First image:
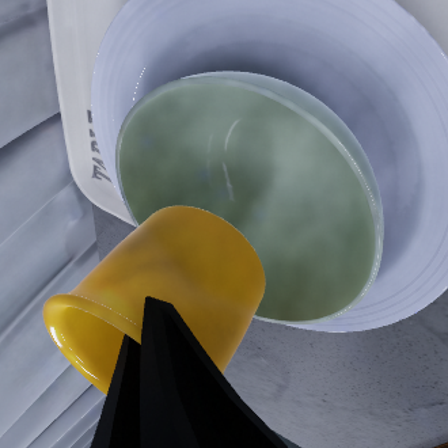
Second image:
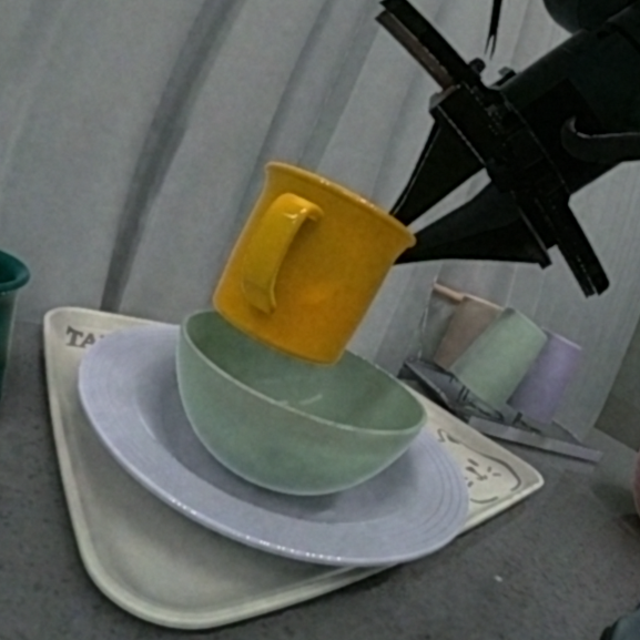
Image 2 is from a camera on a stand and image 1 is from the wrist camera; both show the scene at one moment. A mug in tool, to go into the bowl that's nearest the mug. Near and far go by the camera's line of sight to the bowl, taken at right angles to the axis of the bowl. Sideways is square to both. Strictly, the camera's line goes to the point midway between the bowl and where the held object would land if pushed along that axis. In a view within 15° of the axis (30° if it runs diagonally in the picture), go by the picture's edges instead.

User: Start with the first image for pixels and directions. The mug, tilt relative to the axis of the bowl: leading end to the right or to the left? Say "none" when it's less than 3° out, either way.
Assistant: none

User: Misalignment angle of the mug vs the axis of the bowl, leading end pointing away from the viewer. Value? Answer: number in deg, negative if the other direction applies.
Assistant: 5.9

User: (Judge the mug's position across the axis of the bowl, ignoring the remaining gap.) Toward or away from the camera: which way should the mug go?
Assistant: Toward the camera

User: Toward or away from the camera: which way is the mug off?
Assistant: Away from the camera
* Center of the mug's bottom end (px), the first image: [202, 263]
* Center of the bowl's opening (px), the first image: [231, 222]
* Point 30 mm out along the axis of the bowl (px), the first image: [197, 265]
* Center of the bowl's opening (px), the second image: [308, 361]
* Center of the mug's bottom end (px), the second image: [274, 330]
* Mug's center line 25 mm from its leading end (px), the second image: [297, 285]
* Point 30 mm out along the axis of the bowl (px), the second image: [329, 309]
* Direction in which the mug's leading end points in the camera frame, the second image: [-0.46, 0.87, 0.18]
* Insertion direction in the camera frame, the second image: [-0.36, 0.91, 0.20]
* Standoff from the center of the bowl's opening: 12 mm
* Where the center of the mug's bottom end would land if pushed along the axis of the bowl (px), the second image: [266, 352]
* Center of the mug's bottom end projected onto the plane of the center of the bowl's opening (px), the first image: [213, 248]
